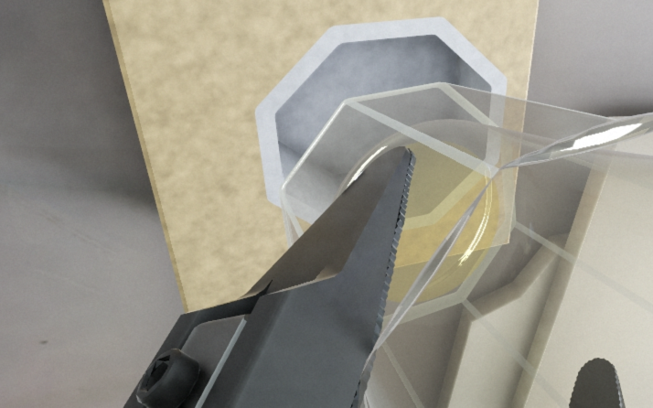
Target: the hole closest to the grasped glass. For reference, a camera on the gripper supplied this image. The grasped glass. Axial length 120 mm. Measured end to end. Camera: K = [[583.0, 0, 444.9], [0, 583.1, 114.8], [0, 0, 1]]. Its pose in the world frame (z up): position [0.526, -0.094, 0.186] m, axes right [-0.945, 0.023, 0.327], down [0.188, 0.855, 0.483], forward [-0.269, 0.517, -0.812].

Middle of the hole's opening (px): [389, 138]
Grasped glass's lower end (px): [405, 205]
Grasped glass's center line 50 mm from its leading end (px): [514, 299]
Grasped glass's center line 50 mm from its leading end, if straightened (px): [481, 375]
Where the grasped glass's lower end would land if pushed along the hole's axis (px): [376, 139]
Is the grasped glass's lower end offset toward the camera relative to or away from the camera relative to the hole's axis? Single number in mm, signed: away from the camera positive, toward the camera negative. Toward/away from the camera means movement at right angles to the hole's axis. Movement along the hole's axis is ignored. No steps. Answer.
-1.5
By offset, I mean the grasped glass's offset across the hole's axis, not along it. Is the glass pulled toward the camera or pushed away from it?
pulled
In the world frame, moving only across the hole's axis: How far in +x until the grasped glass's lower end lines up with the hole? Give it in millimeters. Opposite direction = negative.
-4.1
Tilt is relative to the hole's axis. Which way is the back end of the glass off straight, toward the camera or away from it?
Toward the camera, by 14°.
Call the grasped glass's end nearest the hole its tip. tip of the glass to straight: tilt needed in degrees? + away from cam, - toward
-14°
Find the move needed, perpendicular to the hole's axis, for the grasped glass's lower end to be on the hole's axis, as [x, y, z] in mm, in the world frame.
[-4.1, 0.4, 0.0]
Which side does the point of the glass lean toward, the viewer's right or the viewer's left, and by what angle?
The viewer's left, 12°
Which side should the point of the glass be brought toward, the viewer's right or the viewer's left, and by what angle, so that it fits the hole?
The viewer's right, 12°
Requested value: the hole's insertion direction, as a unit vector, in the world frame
[0.00, 0.00, -1.00]
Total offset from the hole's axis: 4.1 mm
